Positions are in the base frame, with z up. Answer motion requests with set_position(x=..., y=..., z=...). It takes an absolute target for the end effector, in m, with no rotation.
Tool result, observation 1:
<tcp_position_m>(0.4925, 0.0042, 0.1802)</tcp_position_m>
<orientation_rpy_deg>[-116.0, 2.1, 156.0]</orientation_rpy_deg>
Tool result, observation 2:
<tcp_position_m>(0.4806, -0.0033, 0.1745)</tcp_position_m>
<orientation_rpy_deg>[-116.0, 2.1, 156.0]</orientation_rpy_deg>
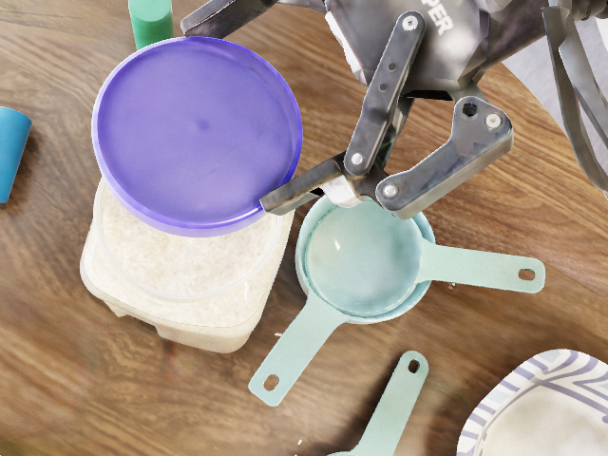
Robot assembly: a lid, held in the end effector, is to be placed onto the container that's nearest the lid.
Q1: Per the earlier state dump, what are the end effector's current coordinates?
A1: (0.4806, -0.0033, 0.1745)
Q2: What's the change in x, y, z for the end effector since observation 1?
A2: (-0.0119, -0.0075, -0.0057)
